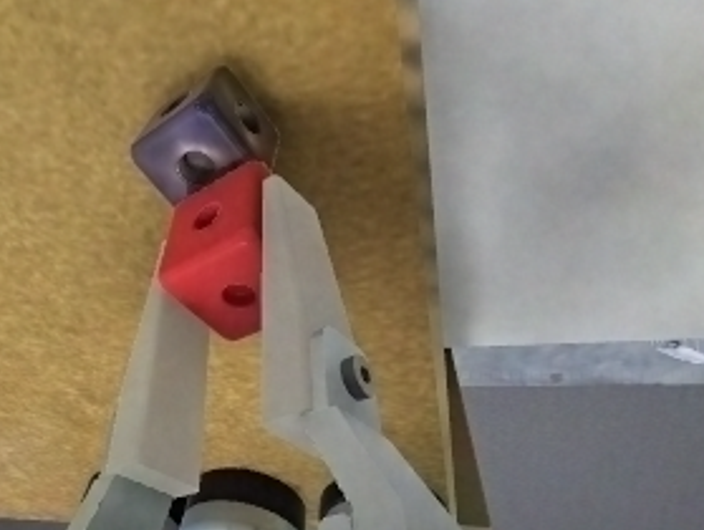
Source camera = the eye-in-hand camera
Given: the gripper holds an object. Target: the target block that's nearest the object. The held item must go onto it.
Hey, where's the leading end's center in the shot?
(247, 213)
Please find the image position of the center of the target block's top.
(195, 169)
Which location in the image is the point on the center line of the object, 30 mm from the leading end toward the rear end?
(239, 287)
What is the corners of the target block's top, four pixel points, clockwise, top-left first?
(123, 155), (201, 99), (269, 183), (190, 229)
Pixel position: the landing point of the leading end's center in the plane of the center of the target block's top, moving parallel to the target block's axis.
(249, 205)
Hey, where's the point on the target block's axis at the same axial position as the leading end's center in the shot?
(192, 177)
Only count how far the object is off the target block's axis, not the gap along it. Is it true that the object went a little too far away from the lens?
Yes
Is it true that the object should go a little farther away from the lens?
No
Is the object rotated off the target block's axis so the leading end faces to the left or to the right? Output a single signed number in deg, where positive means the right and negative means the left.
-6.8
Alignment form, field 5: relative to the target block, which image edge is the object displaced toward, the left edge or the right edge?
Right edge
